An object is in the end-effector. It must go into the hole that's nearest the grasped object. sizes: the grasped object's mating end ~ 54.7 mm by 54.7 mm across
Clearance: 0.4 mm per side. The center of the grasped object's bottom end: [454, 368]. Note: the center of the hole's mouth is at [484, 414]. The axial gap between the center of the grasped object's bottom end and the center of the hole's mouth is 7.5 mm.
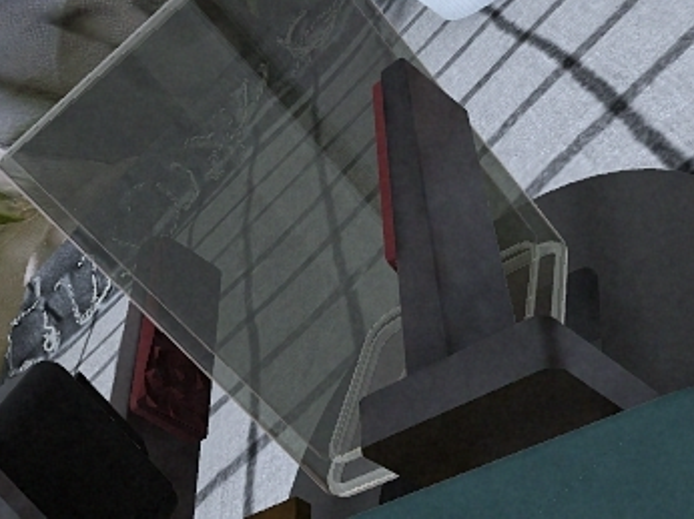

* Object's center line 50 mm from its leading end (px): [294, 189]
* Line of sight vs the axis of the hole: 57.0°
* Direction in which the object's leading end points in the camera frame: [0.66, 0.74, 0.13]
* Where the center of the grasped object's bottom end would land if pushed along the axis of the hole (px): [480, 389]
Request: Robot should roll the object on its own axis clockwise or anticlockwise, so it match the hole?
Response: clockwise
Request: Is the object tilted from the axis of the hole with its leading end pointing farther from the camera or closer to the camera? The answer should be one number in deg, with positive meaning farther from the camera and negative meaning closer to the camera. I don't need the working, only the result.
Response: -2.9
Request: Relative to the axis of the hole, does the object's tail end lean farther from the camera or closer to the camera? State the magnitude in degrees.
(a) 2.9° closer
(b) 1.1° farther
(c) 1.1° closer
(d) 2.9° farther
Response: d
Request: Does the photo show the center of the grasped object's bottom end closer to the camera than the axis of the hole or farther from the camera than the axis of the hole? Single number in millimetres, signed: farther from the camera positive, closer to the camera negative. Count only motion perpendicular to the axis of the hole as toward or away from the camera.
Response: 6.6
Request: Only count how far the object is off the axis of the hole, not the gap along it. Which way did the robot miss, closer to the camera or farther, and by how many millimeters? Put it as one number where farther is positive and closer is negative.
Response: +6.6 mm
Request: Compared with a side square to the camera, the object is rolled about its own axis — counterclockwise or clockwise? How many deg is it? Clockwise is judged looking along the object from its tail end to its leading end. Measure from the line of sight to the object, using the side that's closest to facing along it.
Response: Clockwise, 32.7°
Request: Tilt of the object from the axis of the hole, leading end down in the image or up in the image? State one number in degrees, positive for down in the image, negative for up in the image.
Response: 7.9
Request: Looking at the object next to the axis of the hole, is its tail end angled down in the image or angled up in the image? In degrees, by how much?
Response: Up, 7.9°
